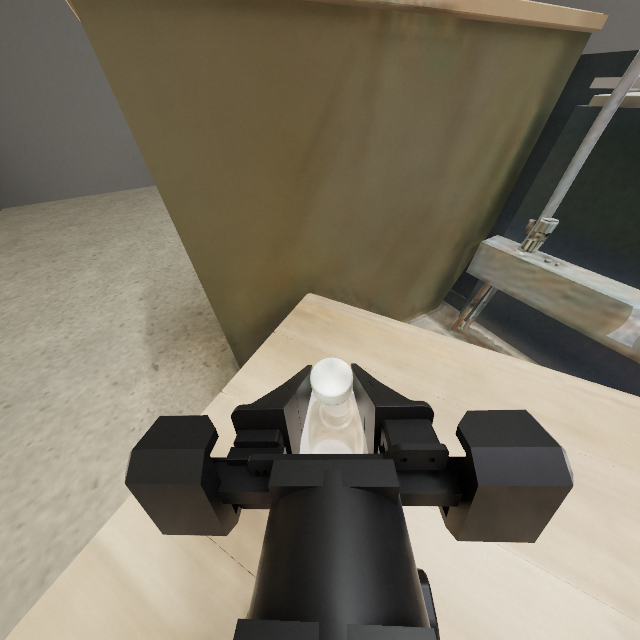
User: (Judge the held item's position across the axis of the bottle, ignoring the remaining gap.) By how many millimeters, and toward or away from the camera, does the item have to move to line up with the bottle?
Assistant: 6.3 mm toward the camera.
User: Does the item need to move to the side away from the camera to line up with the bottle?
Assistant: No
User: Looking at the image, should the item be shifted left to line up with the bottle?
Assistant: No
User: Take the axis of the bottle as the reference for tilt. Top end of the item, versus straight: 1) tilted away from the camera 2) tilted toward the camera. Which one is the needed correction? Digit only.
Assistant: 1
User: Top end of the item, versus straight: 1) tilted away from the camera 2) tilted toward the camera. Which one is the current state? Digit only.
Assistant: 2
